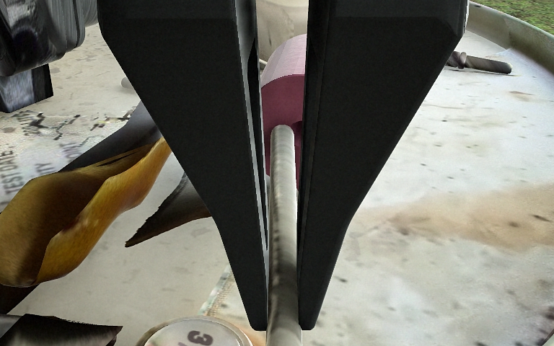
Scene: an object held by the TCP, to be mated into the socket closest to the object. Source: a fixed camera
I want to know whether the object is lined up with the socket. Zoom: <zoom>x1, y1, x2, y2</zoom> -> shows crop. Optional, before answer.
<zoom>210, 80, 340, 210</zoom>
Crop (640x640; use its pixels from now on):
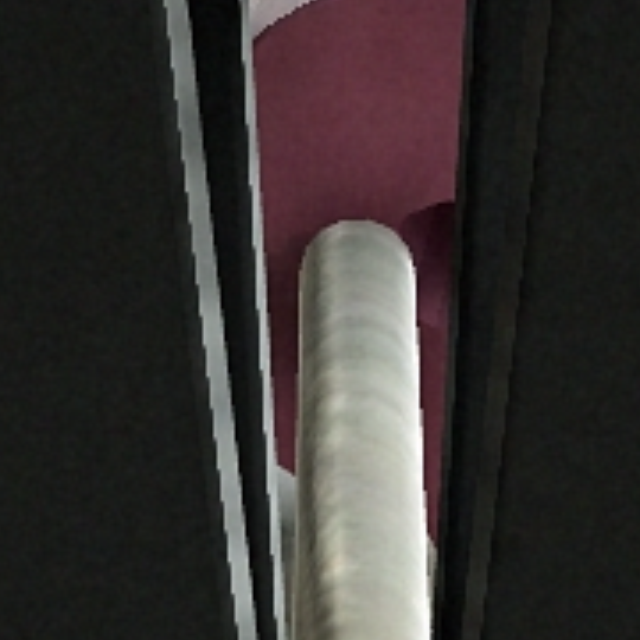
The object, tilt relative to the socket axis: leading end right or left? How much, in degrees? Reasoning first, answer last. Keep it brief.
Leading end at (357, 260)
30 mm back along its center line: (344, 501)
If it were straight, that would be at (293, 468)
The difference has a component of 57.8 px right
At about 16.93 px/mm, that's 57.8 / 16.93 = 3.4 mm
Its rear end leans asin(3.4 / 30) = 7° that way, so its leading end points left
Final answer: left, 7 degrees
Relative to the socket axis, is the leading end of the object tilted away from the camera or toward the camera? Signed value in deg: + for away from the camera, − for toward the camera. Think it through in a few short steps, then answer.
If it were straight, the object would be seen about 25° from end-on
It's seen about 28° from end-on
Its rear end leans 28 - 25 = 3° away from the camera, so its leading end points toward the camera
Final answer: -3
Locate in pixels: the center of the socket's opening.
(456, 265)
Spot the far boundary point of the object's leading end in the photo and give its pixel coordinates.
(344, 308)
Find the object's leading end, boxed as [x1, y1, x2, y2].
[301, 211, 414, 308]
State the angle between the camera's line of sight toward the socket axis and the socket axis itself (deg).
25 degrees
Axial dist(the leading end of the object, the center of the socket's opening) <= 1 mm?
yes
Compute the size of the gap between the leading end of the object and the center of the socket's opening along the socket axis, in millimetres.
0.6 mm
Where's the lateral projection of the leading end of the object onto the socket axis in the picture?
(455, 269)
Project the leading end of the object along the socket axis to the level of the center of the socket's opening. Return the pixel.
(358, 256)
